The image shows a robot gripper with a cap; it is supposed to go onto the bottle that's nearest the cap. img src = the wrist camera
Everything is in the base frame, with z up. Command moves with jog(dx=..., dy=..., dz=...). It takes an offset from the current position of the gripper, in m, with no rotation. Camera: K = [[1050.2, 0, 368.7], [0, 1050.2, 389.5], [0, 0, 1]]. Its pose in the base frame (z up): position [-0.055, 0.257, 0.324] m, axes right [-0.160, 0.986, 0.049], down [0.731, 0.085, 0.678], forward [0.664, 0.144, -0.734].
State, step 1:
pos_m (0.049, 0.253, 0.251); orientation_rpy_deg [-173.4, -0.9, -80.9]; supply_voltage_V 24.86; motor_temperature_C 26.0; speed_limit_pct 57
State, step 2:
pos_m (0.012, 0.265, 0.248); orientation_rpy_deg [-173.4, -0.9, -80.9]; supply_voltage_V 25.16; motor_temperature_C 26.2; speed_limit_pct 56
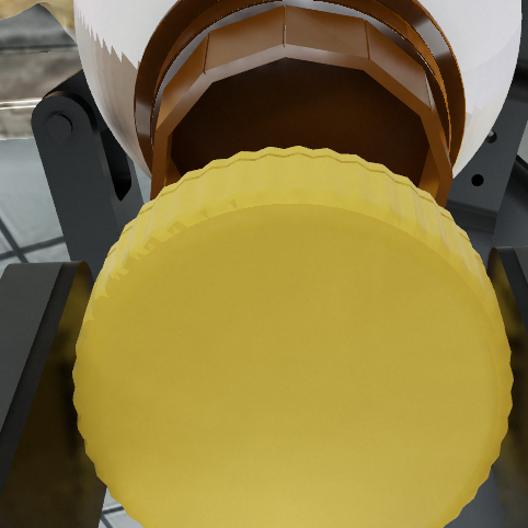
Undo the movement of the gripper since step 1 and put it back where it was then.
jog(dx=0.037, dy=-0.012, dz=0.003)
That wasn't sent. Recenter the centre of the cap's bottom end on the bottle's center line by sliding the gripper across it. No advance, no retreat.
jog(dx=-0.003, dy=0.000, dz=0.000)
